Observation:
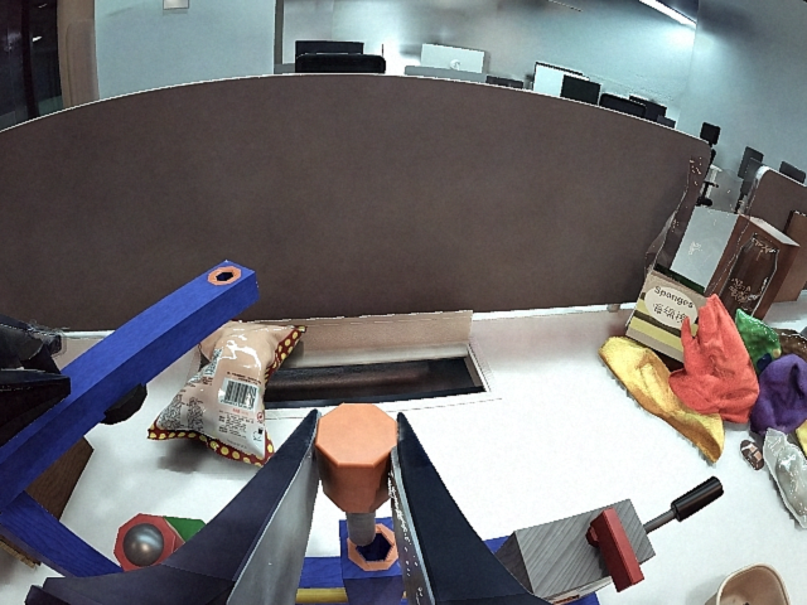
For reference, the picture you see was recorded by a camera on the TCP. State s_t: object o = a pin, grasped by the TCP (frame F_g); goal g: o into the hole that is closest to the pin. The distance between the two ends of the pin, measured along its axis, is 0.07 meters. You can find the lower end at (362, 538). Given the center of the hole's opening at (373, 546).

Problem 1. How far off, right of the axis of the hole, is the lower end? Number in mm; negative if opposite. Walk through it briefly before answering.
Lower end at (362, 538), hole at (373, 546)
Gap along the axis ≈ 4.0 mm
Pushed straight in, it lands at (362, 542)
Its miss has a component of 11.7 px left
Scale that way ≈ 2.59 px/mm
Offset = 11.7 / 2.59 = 4.5 mm
Answer: -4.5

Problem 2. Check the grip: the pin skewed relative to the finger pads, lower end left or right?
left

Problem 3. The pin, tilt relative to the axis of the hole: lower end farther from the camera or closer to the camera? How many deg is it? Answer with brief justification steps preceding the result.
If it were straight, the pin would be seen about 20° from end-on
It's seen about 22° from end-on
Its top leans 22 - 20 = 2° farther from the camera, so its lower end points closer to the camera
Answer: closer, 2 degrees

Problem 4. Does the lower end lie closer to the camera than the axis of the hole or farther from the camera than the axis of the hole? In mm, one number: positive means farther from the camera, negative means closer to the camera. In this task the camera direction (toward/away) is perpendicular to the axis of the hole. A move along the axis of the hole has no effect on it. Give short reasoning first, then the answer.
Lower end at (362, 538), hole at (373, 546)
Gap along the axis ≈ 4.0 mm
Pushed straight in, it lands at (362, 542)
Its miss has a component of 4.6 px farther from the camera
Scale that way ≈ 2.3 px/mm
Offset = 4.6 / 2.3 = 2.0 mm
Answer: 2.0

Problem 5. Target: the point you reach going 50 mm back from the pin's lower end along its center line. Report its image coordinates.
(358, 473)

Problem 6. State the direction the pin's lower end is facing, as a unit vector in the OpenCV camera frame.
[-0.06, 0.83, 0.55]
